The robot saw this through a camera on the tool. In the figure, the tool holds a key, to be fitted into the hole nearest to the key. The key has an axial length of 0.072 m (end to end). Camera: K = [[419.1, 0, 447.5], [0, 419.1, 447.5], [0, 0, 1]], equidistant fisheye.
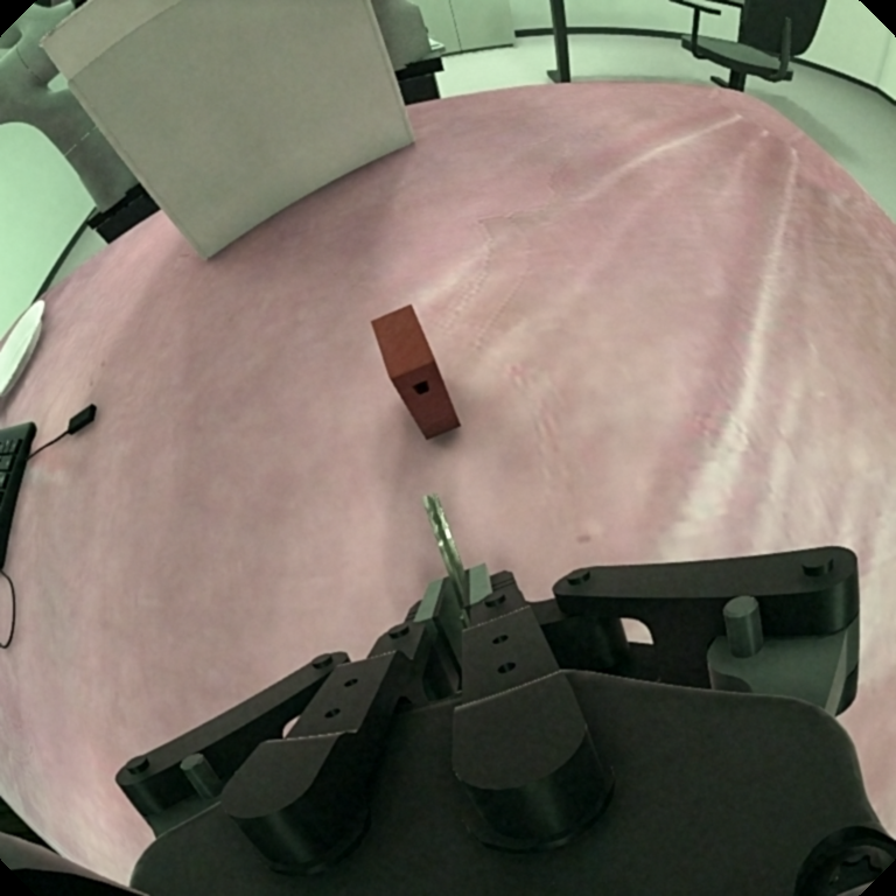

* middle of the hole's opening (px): (421, 388)
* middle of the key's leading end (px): (429, 494)
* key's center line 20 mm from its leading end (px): (449, 550)
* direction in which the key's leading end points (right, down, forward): [-0.33, -0.87, 0.35]
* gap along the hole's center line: 35.6 mm
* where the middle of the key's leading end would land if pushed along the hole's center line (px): (400, 410)
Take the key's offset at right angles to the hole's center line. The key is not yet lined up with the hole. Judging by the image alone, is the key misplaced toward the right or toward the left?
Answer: Toward the left
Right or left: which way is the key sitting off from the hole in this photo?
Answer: left
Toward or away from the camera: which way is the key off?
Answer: Away from the camera
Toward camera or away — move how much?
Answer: 9.0 mm toward the camera.
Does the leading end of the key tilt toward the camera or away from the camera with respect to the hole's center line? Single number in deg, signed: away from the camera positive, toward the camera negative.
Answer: -5
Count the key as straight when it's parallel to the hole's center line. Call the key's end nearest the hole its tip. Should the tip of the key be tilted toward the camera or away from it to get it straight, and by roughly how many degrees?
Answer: Away from the camera, 5°
